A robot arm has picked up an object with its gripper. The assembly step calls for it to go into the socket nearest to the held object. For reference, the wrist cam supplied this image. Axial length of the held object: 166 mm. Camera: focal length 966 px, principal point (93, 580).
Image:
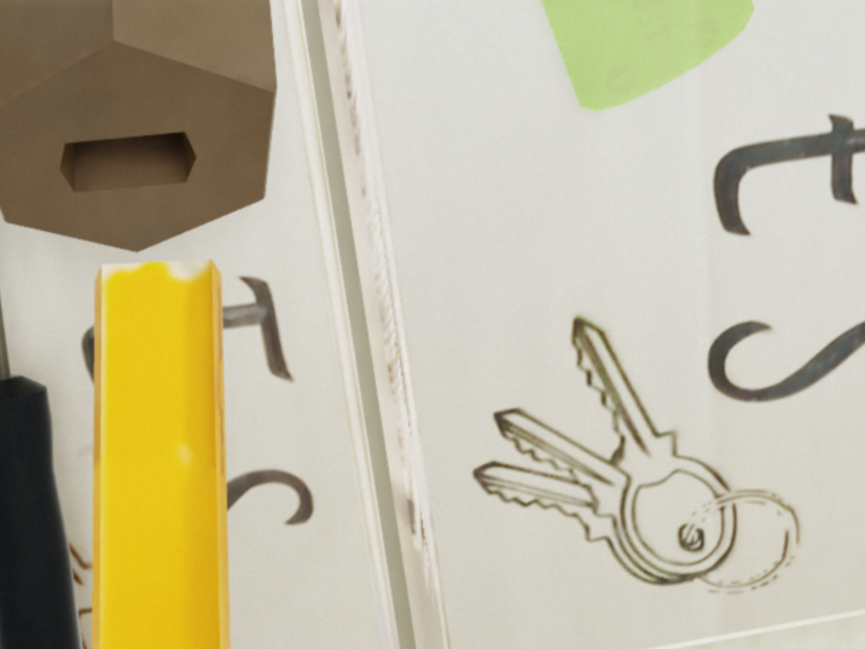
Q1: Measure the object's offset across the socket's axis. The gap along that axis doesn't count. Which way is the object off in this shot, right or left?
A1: It's off to the right.
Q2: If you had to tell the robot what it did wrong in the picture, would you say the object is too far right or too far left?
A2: I'd say it's too far right.
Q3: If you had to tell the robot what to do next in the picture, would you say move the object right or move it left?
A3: I'd say move it left.
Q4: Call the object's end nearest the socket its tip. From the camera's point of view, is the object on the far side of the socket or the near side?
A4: The near side
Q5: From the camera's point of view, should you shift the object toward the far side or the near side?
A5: The far side
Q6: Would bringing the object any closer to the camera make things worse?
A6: Yes
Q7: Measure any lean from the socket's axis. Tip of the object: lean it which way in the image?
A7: Left
